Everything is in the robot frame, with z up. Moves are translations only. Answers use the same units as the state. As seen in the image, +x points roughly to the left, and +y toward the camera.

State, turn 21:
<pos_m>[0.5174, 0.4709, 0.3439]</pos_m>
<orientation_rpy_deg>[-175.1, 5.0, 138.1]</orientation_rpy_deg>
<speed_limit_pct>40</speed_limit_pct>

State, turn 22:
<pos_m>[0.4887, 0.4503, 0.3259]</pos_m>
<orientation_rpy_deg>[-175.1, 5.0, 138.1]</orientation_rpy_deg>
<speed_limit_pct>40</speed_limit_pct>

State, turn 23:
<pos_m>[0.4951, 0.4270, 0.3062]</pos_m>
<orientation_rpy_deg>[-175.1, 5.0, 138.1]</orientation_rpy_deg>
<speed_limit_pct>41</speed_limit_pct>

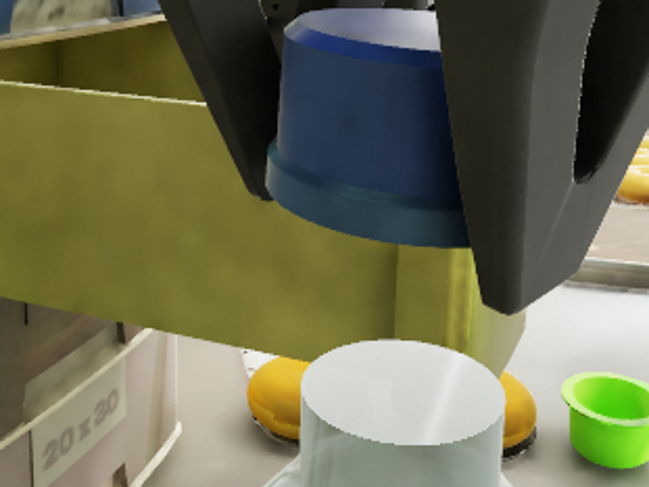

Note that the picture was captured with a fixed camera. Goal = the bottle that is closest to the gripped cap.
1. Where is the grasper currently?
[0.4951, 0.4270, 0.3062]
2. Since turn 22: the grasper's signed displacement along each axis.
[0.0064, -0.0233, -0.0197]
